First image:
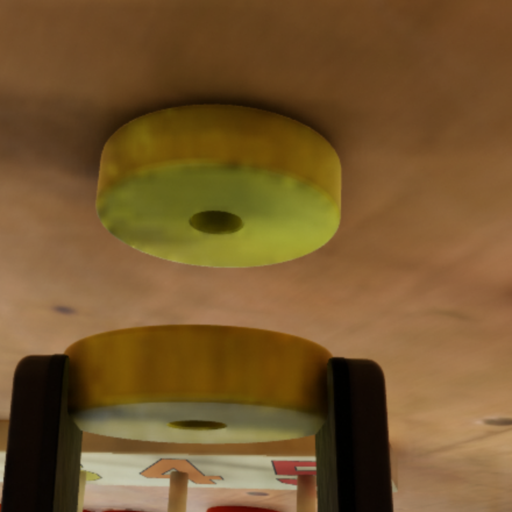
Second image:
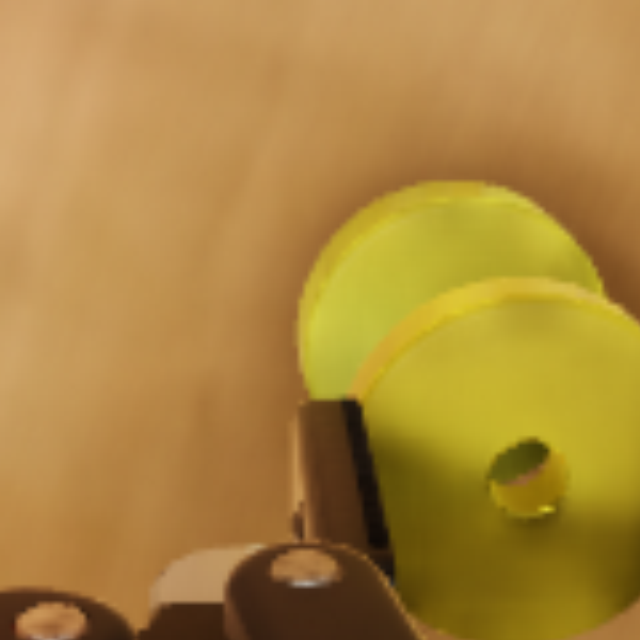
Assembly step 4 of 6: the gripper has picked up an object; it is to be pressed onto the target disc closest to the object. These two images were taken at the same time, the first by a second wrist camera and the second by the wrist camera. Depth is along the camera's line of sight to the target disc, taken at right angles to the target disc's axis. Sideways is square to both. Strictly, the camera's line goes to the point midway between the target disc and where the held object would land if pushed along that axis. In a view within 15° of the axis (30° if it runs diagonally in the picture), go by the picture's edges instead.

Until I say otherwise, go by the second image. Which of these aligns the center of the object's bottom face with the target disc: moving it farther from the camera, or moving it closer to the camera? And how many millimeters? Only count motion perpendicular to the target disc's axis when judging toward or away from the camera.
Closer, 3.6 mm
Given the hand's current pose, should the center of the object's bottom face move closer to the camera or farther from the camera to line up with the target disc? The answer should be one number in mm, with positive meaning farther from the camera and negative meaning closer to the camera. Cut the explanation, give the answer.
-3.6
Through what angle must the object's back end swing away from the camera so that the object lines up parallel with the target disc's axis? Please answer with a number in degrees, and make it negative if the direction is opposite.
+5
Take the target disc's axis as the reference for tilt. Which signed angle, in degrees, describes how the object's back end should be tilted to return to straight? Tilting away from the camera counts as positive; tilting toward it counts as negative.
+5°
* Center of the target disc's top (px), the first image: (216, 222)
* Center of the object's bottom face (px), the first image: (197, 356)
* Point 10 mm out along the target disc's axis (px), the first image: (212, 286)
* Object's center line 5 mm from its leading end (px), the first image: (197, 393)
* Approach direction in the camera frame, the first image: [0.08, -0.93, 0.37]
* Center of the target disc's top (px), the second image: (461, 351)
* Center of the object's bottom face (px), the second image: (512, 450)
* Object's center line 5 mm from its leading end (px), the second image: (520, 465)
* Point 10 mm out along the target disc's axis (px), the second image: (479, 380)
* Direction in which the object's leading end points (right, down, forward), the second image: [-0.01, -0.24, 0.97]
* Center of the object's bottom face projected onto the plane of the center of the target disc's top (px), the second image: (471, 379)
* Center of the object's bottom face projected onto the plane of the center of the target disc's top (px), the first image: (207, 212)
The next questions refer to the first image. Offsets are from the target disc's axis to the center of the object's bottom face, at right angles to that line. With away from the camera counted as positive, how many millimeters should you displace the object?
3.4 mm
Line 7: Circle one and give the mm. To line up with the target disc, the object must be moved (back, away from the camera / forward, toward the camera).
Back, away from the camera, 3.4 mm
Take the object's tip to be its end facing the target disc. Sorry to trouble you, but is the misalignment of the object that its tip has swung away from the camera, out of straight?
No
